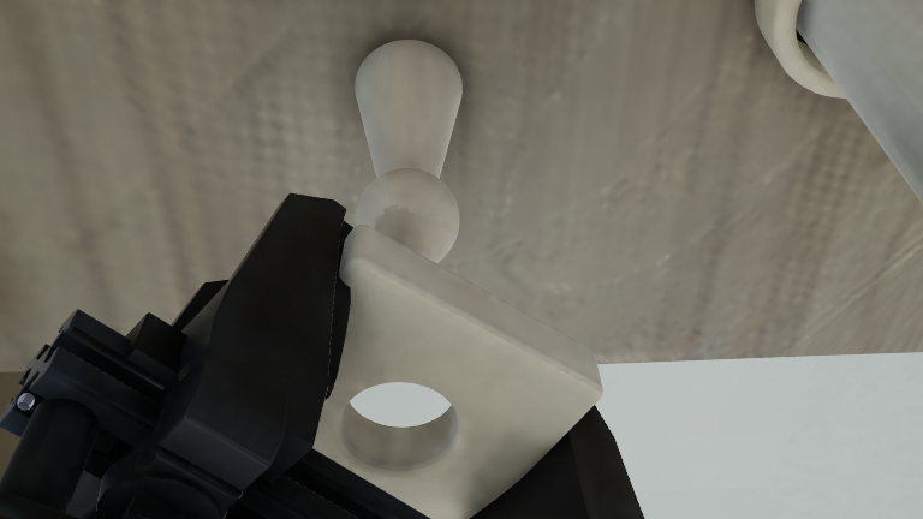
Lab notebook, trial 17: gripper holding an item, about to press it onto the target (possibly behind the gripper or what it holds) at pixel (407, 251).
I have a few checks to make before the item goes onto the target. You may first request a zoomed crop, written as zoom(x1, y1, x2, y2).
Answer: zoom(160, 9, 670, 519)
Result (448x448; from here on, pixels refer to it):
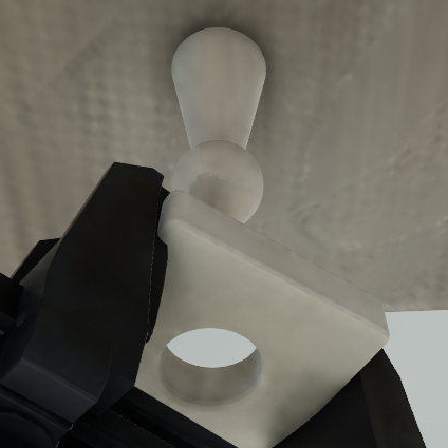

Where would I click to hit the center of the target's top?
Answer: [217, 213]

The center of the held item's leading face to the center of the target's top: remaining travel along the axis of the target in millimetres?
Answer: 33.5 mm

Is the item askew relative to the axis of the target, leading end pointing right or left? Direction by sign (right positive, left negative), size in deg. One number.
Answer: 1

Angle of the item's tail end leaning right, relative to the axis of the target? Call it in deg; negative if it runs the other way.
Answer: -1

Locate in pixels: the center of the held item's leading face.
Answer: [213, 330]

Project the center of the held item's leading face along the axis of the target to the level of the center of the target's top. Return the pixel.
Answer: [215, 213]

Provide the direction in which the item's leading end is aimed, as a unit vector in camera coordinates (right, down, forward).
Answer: [-0.03, -0.56, 0.83]

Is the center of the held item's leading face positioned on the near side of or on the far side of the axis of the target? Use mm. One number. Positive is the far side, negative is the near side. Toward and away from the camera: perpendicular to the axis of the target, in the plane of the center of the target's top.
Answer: 0.0

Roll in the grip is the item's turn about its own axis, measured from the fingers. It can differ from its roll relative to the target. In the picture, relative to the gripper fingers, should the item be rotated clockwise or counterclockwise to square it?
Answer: It should be rotated clockwise.

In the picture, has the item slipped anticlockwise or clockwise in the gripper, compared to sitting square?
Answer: anticlockwise

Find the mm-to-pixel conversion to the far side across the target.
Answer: 3.7

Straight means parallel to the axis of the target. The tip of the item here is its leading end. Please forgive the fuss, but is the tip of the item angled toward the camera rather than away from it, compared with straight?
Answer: No

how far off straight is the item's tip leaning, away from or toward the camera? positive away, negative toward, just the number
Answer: +5°
